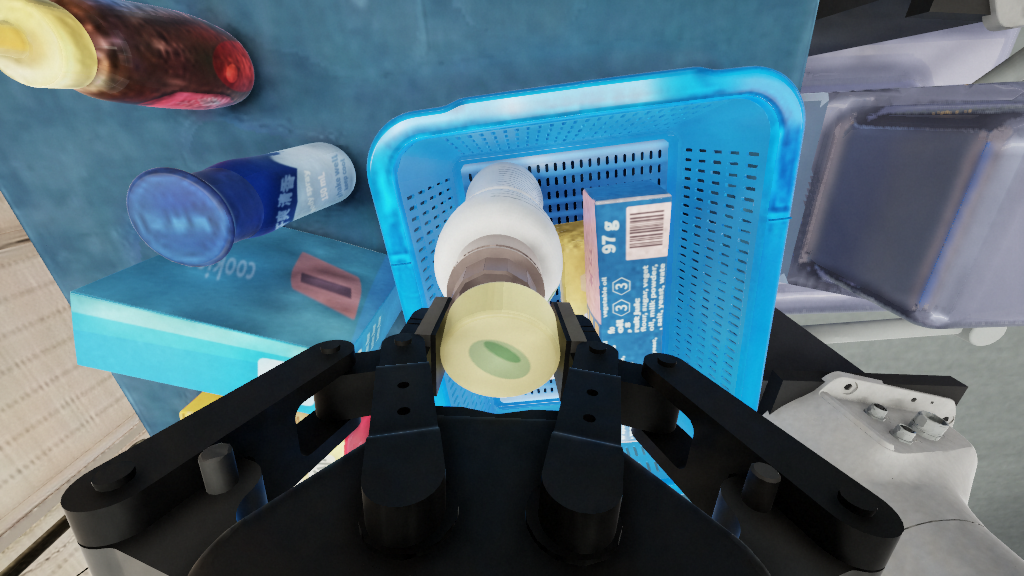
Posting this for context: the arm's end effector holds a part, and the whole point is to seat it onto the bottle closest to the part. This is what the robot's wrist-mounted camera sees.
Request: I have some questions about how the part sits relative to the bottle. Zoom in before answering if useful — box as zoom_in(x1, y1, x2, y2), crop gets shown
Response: zoom_in(440, 220, 600, 380)
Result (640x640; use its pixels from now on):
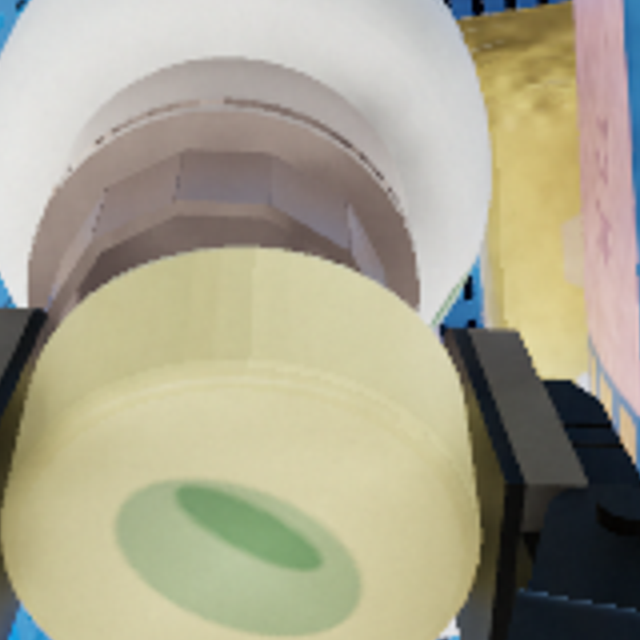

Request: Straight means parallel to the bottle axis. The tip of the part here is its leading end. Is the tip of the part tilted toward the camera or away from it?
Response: toward

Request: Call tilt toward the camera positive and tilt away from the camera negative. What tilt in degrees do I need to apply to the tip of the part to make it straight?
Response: -11°
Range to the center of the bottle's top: 15.2 cm
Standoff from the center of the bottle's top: 9.0 mm
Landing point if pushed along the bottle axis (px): (249, 374)
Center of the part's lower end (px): (246, 419)

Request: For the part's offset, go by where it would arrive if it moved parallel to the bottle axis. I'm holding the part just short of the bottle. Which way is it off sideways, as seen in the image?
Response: Right.
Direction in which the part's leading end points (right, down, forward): [0.01, -0.58, 0.82]
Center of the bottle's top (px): (218, 362)
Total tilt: 11 degrees
